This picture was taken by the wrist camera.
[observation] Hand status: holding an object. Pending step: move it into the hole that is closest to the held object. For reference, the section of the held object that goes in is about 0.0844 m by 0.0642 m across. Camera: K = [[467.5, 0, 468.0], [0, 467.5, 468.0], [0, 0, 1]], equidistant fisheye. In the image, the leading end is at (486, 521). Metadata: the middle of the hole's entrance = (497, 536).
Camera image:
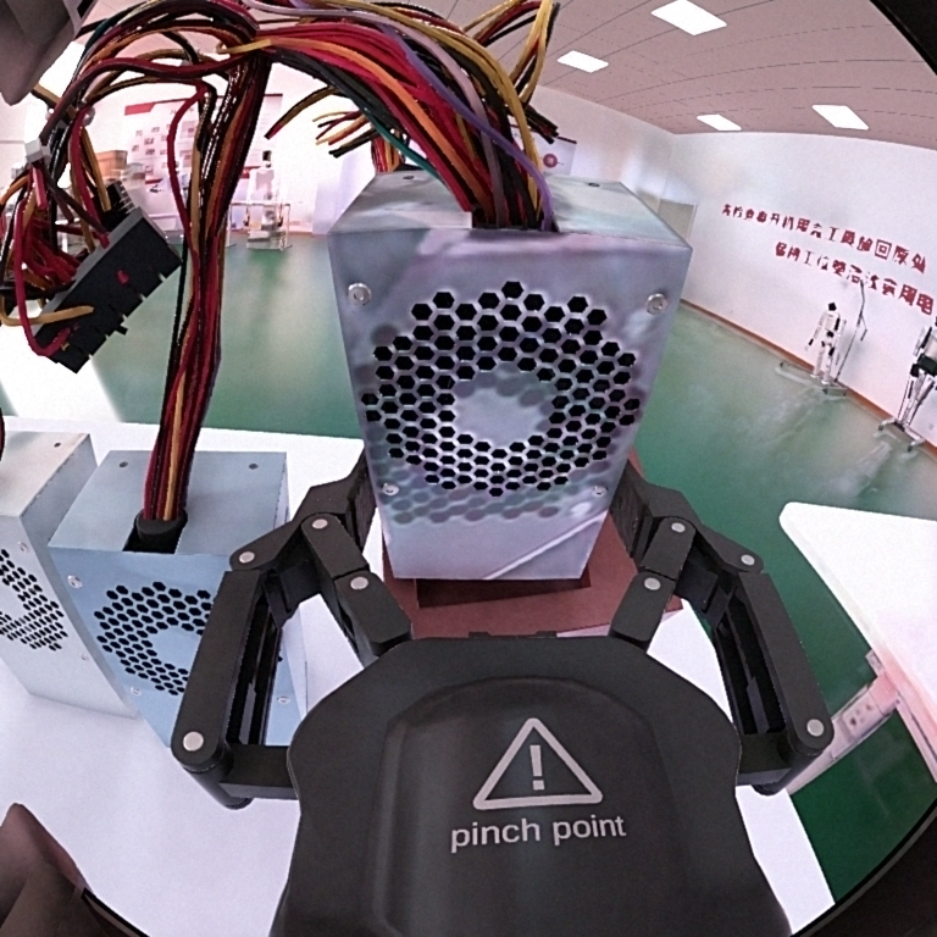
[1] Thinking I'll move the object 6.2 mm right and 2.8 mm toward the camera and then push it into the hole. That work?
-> No. Tilt the object's rear end 10° toward the camera, pivoting on its leading end. Twist it 7° counterclockwise, as seen from its rear end. Then make that move, and guide it straight in.
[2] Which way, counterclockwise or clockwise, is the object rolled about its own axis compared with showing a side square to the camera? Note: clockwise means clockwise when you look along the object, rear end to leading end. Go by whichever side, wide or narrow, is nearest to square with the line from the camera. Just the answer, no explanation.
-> counterclockwise
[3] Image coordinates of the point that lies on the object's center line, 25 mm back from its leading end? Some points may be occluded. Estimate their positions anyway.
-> (488, 488)
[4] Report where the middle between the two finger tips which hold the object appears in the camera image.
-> (493, 457)
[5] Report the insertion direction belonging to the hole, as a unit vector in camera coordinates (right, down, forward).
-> [-0.02, 0.52, 0.85]
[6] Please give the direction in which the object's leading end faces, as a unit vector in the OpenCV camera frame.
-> [-0.01, 0.67, 0.75]
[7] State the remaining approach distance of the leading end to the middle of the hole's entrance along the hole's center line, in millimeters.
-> 10.4 mm
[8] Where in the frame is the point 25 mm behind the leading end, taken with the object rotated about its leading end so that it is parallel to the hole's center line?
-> (489, 496)
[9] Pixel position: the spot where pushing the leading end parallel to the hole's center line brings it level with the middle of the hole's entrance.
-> (485, 529)
